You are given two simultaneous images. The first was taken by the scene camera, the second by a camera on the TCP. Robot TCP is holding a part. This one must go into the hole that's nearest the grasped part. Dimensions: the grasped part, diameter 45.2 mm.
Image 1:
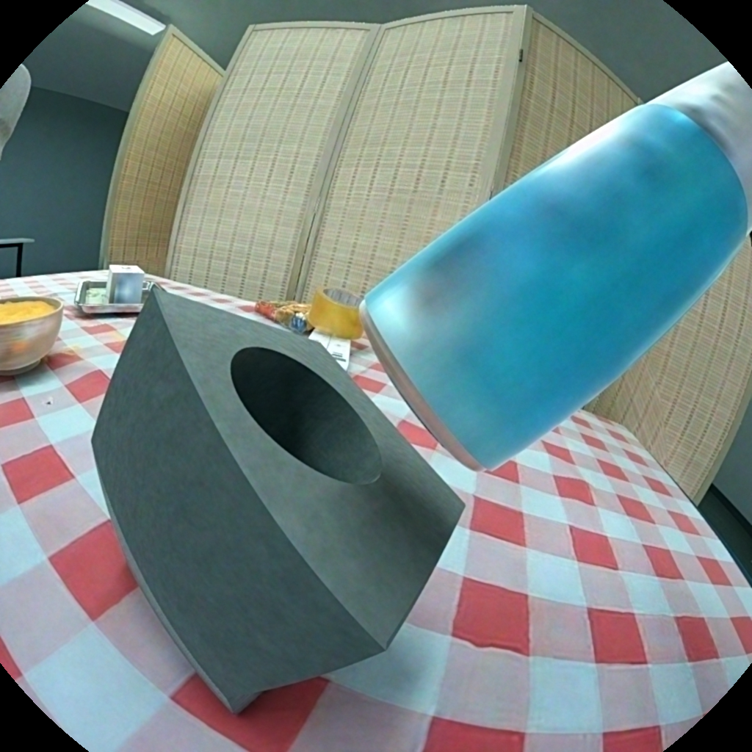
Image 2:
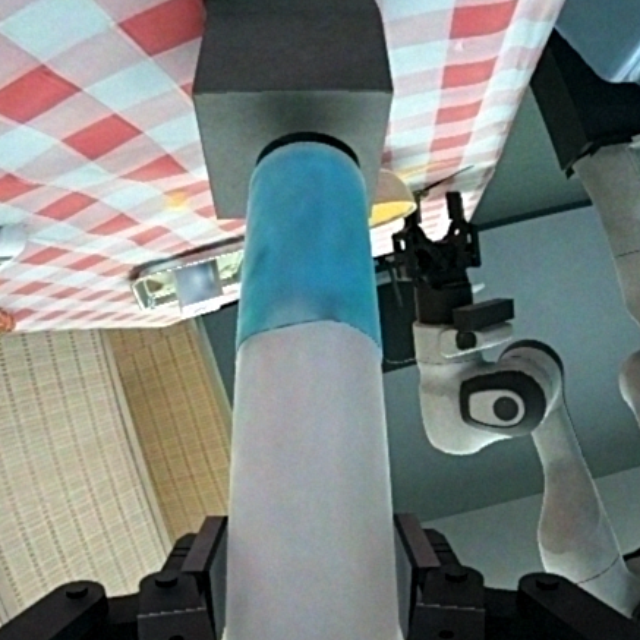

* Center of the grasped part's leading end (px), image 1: (419, 388)
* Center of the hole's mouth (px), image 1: (312, 408)
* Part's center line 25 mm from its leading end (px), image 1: (513, 318)
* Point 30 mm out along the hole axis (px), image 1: (395, 315)
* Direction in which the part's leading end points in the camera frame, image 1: [-0.77, 0.58, 0.26]
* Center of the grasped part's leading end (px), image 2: (307, 183)
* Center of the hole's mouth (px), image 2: (307, 168)
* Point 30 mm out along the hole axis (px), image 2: (307, 221)
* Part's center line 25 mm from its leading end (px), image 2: (307, 225)
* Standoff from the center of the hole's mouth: 22.3 mm
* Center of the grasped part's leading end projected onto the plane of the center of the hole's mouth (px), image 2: (306, 144)
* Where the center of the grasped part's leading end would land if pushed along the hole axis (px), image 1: (352, 456)

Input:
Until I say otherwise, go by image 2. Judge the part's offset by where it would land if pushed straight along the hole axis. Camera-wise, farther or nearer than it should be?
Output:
Nearer

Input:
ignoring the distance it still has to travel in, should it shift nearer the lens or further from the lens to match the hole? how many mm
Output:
further from the lens, 15.6 mm

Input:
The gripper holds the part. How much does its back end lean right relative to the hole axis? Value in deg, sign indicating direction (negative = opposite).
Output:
0

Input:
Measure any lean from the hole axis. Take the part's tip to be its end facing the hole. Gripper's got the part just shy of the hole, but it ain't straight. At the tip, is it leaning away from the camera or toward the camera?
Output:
Away

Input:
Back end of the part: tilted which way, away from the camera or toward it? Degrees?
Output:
Toward the camera, 10°

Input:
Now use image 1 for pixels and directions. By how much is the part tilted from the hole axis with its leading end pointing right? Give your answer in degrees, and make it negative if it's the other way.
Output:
-10

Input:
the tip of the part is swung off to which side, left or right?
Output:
left
